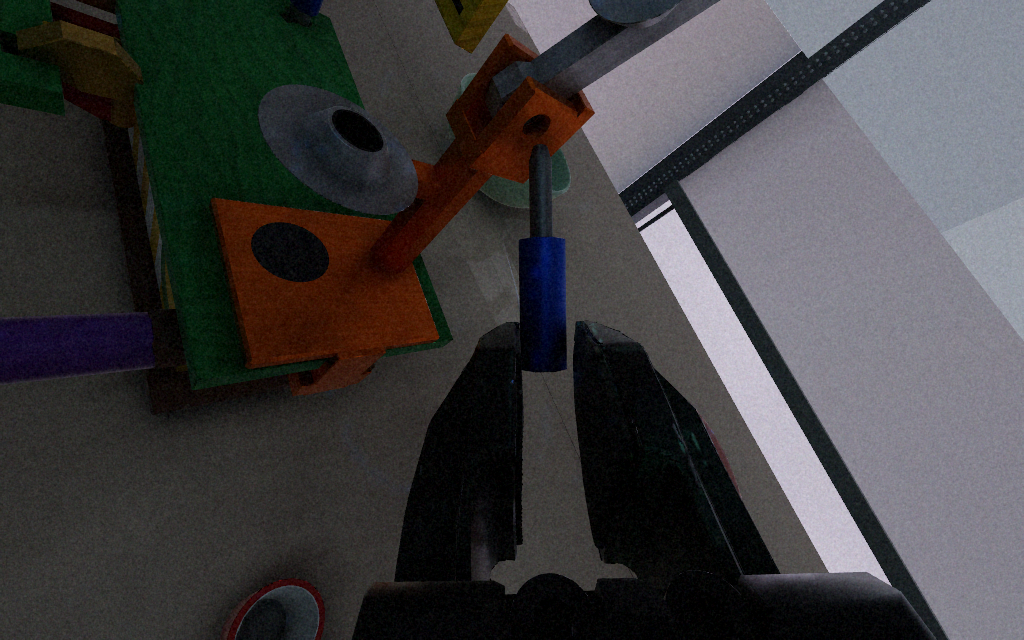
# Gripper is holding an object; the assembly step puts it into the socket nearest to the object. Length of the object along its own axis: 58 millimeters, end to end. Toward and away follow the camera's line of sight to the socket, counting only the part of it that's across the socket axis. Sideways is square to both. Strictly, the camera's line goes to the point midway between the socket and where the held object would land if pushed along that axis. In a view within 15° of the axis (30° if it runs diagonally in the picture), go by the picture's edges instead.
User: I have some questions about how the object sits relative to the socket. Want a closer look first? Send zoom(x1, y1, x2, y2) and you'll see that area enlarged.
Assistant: zoom(440, 60, 660, 280)
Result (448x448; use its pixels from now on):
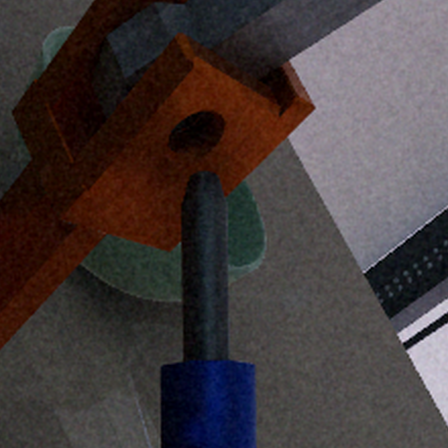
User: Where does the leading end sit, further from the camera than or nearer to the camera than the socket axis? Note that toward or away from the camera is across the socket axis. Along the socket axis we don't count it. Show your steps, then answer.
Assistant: Leading end at [203, 175], socket at [194, 136]
Gap along the axis ≈ 3.0 mm
Pushed straight in, it lands at [194, 157]
Its miss has a component of 17.5 px further from the camera
Scale that way ≈ 4.88 px/mm
Offset = 17.5 / 4.88 = 3.6 mm
So: Further
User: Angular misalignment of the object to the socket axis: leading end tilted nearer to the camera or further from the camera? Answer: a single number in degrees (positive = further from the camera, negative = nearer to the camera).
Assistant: -9
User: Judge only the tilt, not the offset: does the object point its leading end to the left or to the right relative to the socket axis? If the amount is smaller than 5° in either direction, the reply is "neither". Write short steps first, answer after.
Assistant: Leading end at [203, 175]
30 mm back along its center line: [207, 411]
If it were straight, that would be at [300, 376]
The difference has a component of 102.3 px to the left
At about 8.16 px/mm, that's 102.3 / 8.16 = 12.5 mm
Its tail end leans asin(12.5 / 30) = 25° that way, so its leading end points to the right
So: Right
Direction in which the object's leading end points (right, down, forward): [-0.02, -1.00, -0.04]
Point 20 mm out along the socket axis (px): [259, 269]
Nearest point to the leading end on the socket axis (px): [203, 155]
